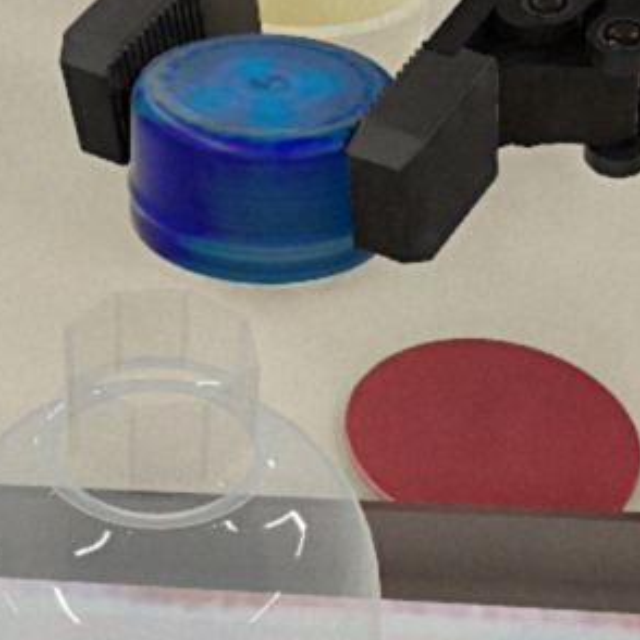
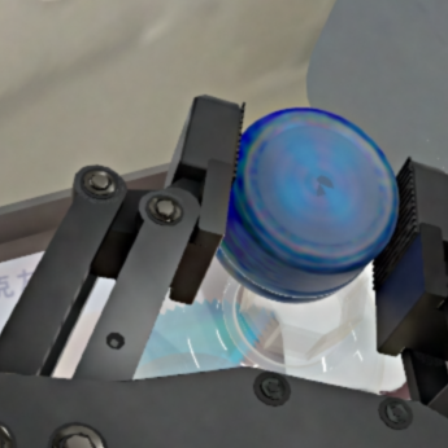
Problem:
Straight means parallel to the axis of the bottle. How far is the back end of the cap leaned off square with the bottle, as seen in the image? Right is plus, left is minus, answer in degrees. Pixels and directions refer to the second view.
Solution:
3°
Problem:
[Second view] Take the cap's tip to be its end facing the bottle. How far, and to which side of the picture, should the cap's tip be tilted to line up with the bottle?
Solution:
3° to the right
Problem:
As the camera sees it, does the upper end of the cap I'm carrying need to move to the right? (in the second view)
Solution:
No
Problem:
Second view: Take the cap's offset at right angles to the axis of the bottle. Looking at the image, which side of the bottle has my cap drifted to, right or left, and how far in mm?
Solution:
Left, 13.0 mm
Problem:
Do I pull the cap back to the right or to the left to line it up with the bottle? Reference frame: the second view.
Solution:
right
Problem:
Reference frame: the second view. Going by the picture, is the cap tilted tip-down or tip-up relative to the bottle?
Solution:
tip-up
